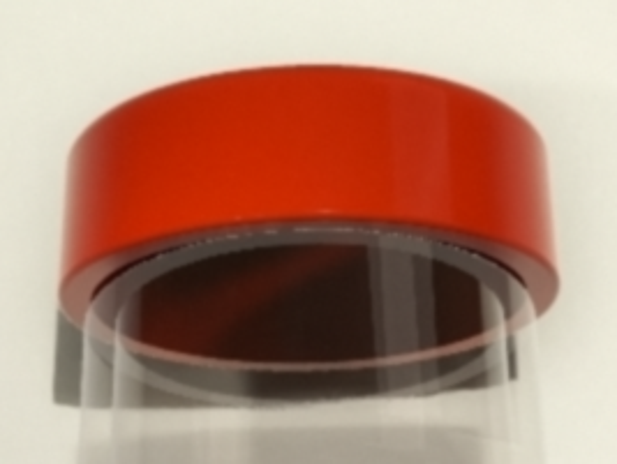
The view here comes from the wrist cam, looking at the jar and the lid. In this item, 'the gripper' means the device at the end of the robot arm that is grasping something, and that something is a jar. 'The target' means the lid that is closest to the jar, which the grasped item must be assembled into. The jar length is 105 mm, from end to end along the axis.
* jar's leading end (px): (309, 324)
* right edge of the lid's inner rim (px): (528, 296)
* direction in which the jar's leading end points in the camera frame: [-0.02, -0.80, 0.60]
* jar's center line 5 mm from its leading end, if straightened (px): (310, 383)
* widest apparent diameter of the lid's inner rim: 439 px
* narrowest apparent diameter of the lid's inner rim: 129 px
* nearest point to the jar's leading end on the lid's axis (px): (309, 343)
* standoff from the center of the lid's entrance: 0.0039 m
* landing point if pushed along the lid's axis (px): (308, 279)

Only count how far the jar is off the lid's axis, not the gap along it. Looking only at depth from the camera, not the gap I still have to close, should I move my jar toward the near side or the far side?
Toward the far side.
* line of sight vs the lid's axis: 73°
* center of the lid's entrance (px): (308, 300)

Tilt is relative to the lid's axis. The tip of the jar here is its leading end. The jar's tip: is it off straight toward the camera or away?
Away, by 7°.

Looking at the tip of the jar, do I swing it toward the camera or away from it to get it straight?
Toward
